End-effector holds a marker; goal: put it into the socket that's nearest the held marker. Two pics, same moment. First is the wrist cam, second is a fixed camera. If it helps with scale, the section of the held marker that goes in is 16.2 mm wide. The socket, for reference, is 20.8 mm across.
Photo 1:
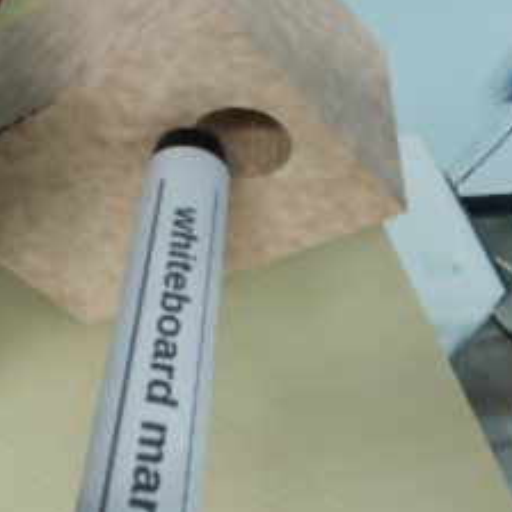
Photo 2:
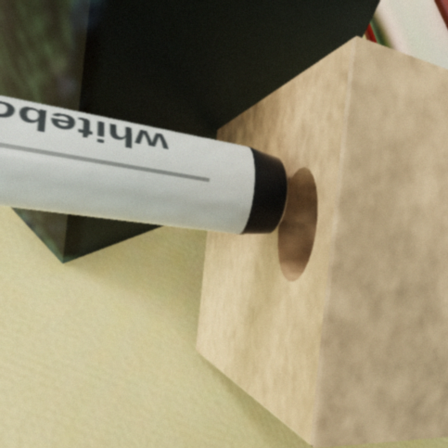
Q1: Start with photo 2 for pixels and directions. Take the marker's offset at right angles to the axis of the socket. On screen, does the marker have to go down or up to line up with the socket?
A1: Down
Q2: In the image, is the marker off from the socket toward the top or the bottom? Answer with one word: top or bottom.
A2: top
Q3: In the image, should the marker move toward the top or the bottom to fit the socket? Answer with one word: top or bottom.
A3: bottom
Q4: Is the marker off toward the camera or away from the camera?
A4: away from the camera
